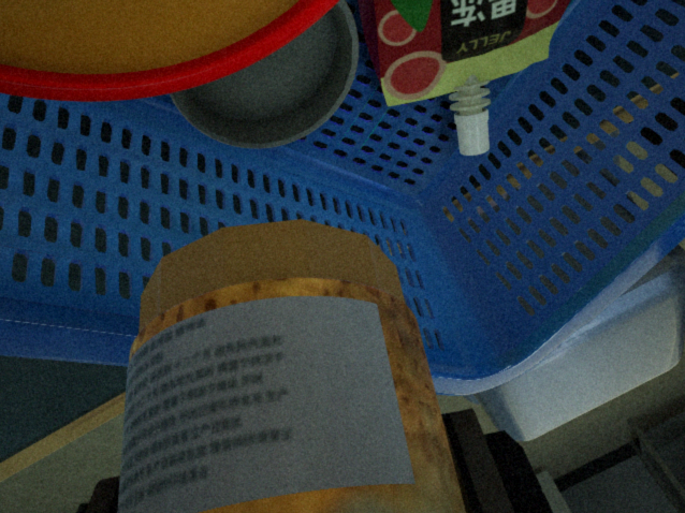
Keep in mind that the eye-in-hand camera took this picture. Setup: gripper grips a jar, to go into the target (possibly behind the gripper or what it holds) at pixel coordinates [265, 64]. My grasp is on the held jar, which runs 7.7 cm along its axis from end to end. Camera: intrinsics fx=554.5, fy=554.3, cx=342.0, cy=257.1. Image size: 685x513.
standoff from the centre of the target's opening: 93 mm
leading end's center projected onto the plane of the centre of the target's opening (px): (217,110)
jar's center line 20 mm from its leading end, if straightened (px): (293,361)
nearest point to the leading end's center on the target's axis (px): (347,240)

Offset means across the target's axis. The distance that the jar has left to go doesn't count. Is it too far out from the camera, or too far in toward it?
Too far out from the camera, 10 mm.

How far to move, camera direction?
10 mm toward the camera.

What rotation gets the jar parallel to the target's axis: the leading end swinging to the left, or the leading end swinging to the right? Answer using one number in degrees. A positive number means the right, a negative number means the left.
-11

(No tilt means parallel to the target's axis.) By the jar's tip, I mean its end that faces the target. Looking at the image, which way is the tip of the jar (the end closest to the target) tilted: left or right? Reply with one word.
right

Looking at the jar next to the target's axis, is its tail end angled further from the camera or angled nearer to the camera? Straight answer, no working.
further

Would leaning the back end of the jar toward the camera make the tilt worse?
No
